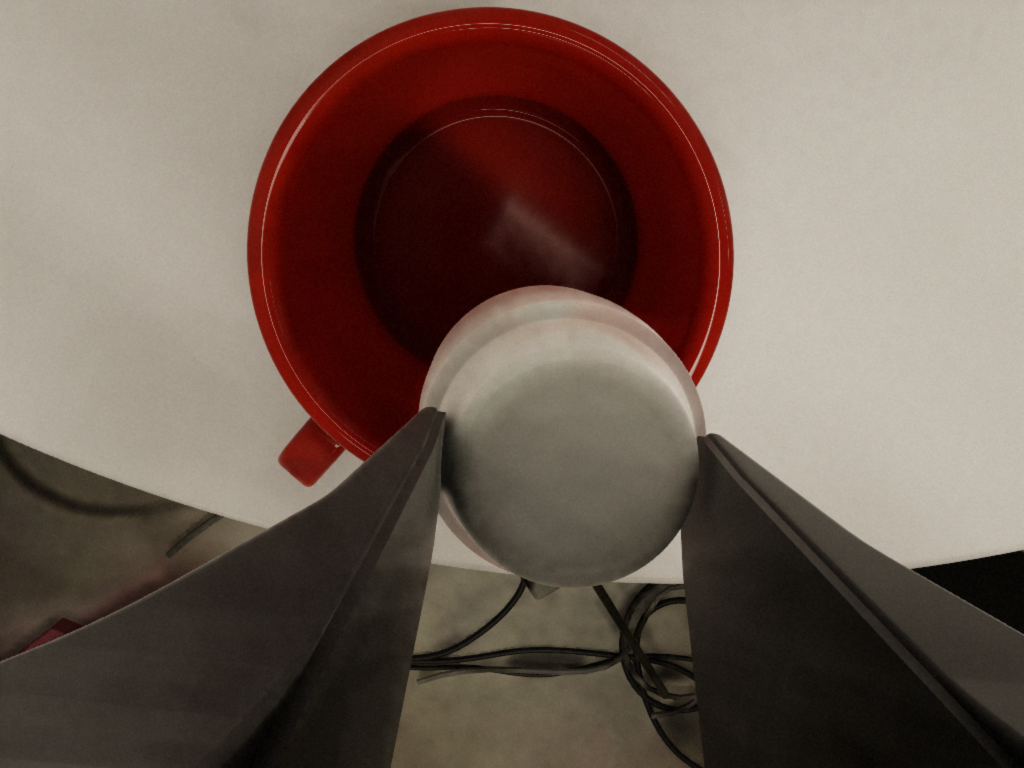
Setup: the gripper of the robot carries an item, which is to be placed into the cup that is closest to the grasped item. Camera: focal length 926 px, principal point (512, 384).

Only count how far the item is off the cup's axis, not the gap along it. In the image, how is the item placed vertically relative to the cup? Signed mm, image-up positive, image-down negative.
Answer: -25.7 mm
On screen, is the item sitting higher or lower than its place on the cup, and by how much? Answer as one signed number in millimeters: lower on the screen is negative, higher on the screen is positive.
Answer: -25.7 mm
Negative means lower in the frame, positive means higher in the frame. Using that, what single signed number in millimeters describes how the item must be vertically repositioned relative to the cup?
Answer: +25.7 mm
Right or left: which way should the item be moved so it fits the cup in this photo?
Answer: left
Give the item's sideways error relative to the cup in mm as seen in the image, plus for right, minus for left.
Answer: +9.6 mm
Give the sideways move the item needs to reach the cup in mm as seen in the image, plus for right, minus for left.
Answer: -9.6 mm
